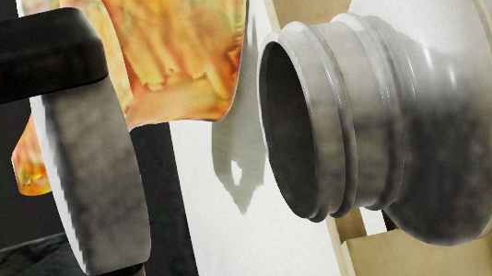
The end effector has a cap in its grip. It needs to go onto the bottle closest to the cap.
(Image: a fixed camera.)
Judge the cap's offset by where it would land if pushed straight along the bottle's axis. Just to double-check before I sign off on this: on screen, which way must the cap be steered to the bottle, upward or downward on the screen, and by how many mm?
Downward, 0.8 mm
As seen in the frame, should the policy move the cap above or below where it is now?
Below
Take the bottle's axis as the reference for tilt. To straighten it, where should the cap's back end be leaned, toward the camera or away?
It should be leaned away from the camera.
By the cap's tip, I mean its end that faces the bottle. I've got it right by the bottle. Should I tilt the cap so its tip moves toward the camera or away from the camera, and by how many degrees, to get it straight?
Tip toward the camera, 2°
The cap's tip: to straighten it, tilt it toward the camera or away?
Toward, by 2°.
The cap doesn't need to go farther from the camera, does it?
No, it doesn't.
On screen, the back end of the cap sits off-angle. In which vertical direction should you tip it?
Up
